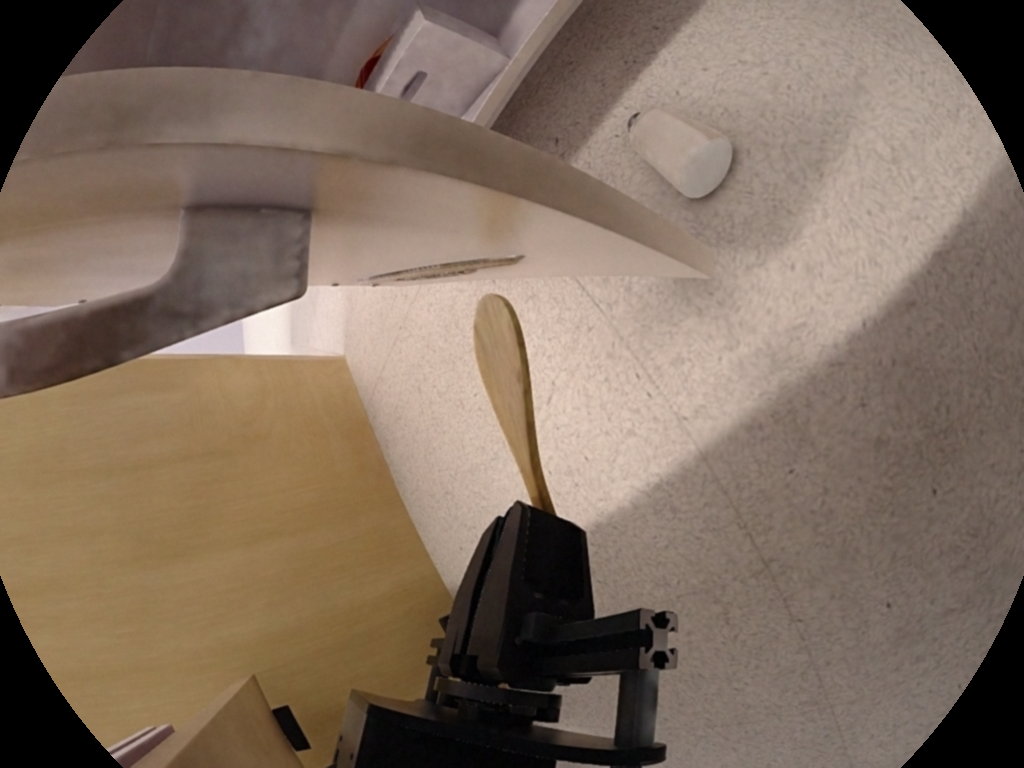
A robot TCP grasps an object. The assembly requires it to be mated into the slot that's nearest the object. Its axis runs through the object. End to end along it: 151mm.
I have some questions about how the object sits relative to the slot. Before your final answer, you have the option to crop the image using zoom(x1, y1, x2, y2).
zoom(200, 0, 760, 560)
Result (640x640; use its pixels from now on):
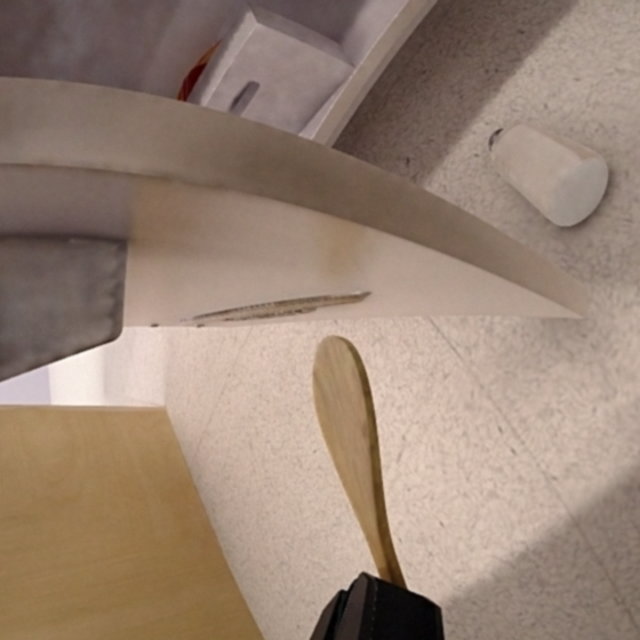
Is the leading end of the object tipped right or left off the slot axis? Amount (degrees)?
1 degree right
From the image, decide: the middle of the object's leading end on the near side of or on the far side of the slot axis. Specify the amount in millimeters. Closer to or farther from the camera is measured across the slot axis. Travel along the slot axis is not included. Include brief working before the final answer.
Leading end at (325, 344), slot at (239, 103)
Gap along the axis ≈ 147.8 mm
Pushed straight in, it lands at (254, 121)
Its miss has a component of 22.0 px to the far side
Scale that way ≈ 1.37 px/mm
Offset = 22.0 / 1.37 = 16.1 mm
Answer: 16.1 mm to the far side
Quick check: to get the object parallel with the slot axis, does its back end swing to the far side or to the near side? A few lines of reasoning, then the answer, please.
If it were straight, the object would be seen about 67° from end-on
It's seen about 46° from end-on
Its back end leans 67 - 46 = 21° to the near side, so its leading end points to the far side
Answer: Far side
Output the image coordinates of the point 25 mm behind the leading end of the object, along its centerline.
(340, 393)
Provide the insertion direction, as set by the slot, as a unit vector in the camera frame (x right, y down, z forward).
[-0.30, -0.94, 0.17]
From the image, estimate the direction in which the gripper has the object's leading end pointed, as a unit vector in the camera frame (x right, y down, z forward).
[-0.25, -0.82, 0.51]
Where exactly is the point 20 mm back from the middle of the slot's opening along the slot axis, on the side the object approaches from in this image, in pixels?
(244, 122)
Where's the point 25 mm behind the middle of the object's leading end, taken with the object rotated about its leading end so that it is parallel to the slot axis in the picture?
(344, 403)
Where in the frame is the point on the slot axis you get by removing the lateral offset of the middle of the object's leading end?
(307, 331)
